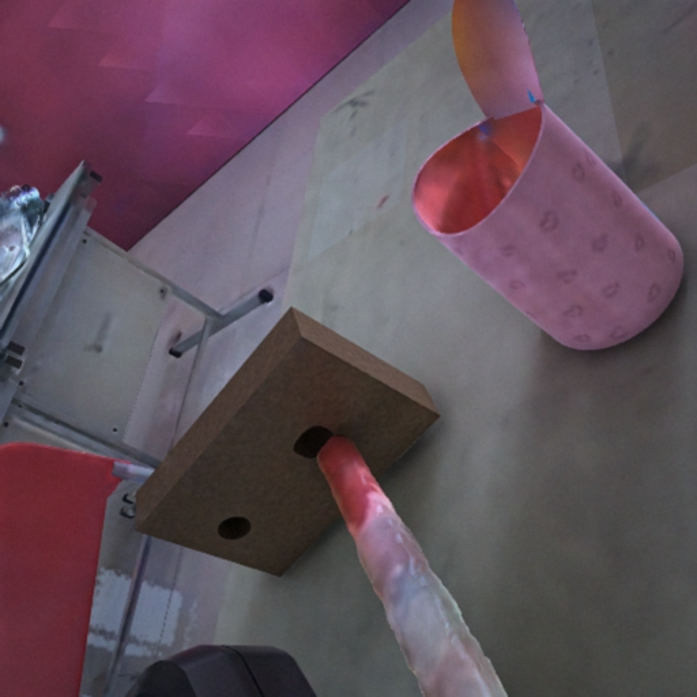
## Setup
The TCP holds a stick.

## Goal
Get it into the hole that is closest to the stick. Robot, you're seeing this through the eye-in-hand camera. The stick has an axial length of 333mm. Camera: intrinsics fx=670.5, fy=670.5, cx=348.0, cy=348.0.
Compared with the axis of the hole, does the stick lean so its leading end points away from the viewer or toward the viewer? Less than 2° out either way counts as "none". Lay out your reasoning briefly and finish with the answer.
If it were straight, the stick would be seen about 45° from end-on
It's seen about 33° from end-on
Its tail end leans 45 - 33 = 12° toward the viewer, so its leading end points away from the viewer
=> Away
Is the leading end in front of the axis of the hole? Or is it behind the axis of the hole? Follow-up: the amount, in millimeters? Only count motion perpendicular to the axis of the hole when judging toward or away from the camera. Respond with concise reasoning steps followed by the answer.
Leading end at (336, 452), hole at (313, 442)
Gap along the axis ≈ 3.6 mm
Pushed straight in, it lands at (334, 447)
Its miss has a component of 11.0 px away from the viewer
Scale that way ≈ 1.49 px/mm
Offset = 11.0 / 1.49 = 7.4 mm
=> Behind, 7.4 mm
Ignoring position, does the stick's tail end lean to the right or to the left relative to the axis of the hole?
Right
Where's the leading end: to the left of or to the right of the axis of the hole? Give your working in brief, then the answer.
Leading end at (336, 452), hole at (313, 442)
Gap along the axis ≈ 3.6 mm
Pushed straight in, it lands at (334, 447)
Its miss has a component of 18.2 px to the right
Scale that way ≈ 2.08 px/mm
Offset = 18.2 / 2.08 = 8.8 mm
=> Right
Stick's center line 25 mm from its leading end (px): (350, 479)
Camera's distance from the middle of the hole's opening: 32.4 cm
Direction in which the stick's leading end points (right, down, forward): [-0.27, -0.35, 0.90]
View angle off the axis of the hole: 44°
